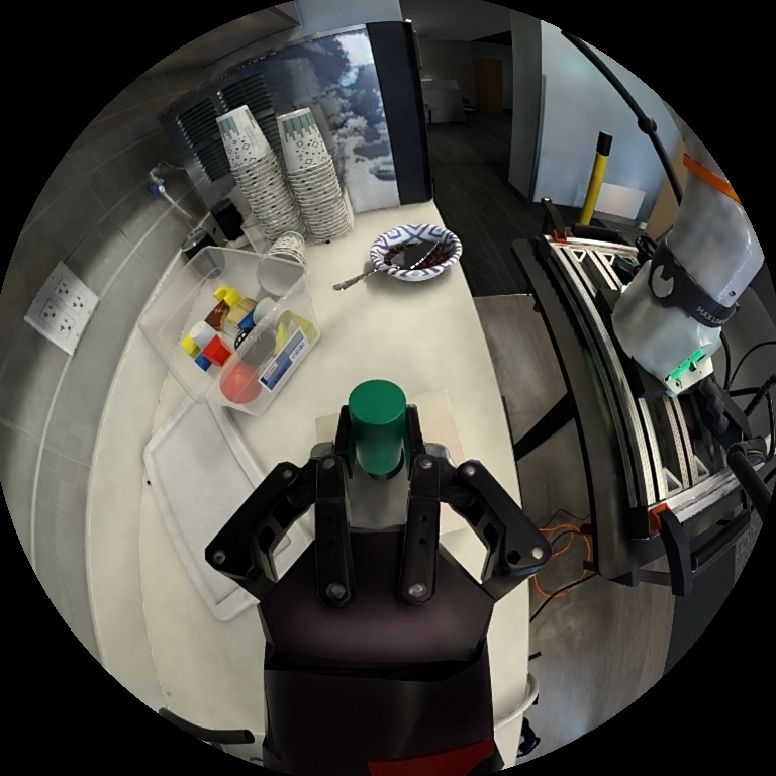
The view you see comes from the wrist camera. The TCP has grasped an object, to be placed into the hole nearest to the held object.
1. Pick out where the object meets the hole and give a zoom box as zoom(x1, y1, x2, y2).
zoom(290, 390, 430, 530)
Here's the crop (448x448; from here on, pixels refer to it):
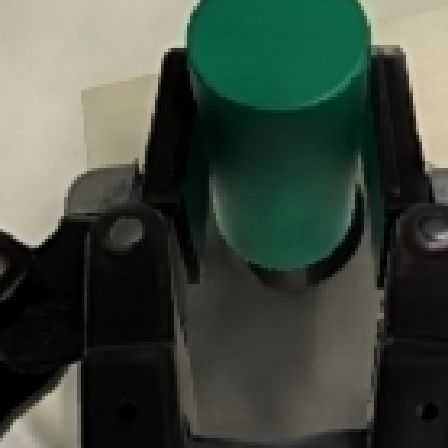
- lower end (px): (284, 207)
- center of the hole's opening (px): (290, 215)
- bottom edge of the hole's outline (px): (290, 289)
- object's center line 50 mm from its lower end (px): (279, 74)
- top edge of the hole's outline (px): (291, 143)
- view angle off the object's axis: 26°
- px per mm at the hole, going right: 4.4
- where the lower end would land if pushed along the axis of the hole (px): (290, 215)
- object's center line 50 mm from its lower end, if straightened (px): (227, 142)

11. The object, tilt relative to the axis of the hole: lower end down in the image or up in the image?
down

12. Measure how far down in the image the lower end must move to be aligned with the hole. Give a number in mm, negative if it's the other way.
0.0

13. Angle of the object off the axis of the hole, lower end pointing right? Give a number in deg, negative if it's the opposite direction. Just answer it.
-9
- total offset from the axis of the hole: 0.1 mm
